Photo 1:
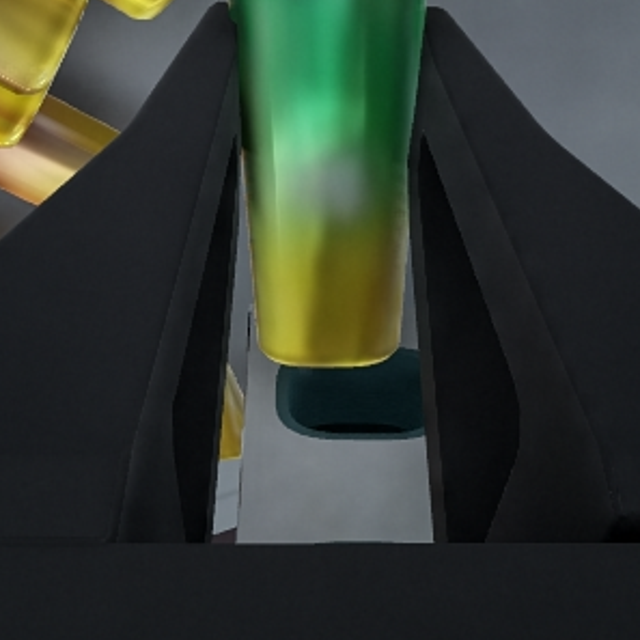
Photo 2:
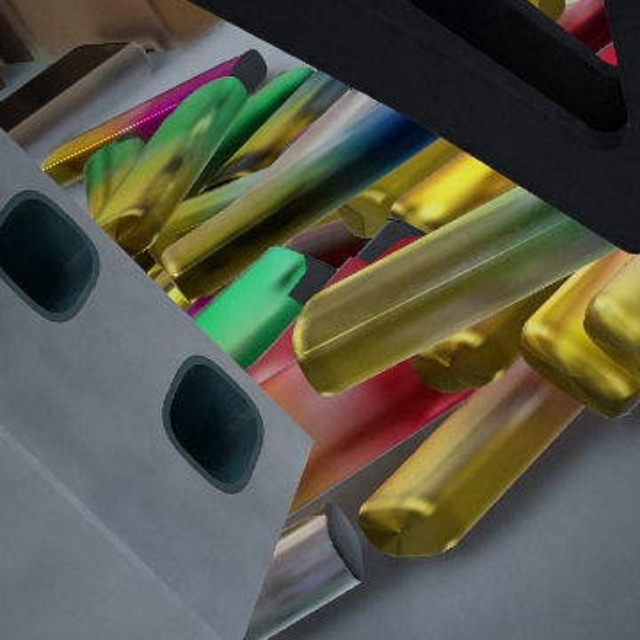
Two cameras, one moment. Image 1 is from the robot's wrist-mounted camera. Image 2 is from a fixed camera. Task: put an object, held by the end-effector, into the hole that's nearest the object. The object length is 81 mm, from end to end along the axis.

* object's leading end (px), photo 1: (328, 342)
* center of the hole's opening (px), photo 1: (363, 392)
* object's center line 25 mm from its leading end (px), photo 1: (328, 234)
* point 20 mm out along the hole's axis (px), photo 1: (368, 344)
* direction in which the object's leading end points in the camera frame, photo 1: [-0.01, 0.66, 0.75]
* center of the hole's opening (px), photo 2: (214, 422)
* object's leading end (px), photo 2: (312, 351)
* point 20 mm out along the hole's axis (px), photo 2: (322, 331)
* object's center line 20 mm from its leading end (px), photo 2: (441, 283)
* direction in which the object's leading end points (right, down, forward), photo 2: [-0.85, 0.44, 0.27]
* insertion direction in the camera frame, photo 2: [-0.72, 0.60, 0.34]
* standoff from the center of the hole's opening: 14.7 mm
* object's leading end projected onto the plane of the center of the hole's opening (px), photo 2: (234, 416)
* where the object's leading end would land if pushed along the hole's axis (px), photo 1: (327, 377)
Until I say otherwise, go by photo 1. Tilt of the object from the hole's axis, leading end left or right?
right
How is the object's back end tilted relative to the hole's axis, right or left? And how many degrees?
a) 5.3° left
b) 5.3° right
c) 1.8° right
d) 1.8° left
d
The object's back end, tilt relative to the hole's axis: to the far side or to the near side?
far side
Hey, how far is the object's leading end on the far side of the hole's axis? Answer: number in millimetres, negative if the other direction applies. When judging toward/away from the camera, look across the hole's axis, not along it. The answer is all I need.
2.0
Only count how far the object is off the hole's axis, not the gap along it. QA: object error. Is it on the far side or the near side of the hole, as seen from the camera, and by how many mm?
Far side, 2.0 mm
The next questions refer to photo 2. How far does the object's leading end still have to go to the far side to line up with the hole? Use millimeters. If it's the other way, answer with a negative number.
-6.1
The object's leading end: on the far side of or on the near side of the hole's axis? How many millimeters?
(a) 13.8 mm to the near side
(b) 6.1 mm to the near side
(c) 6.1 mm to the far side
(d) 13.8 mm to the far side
c
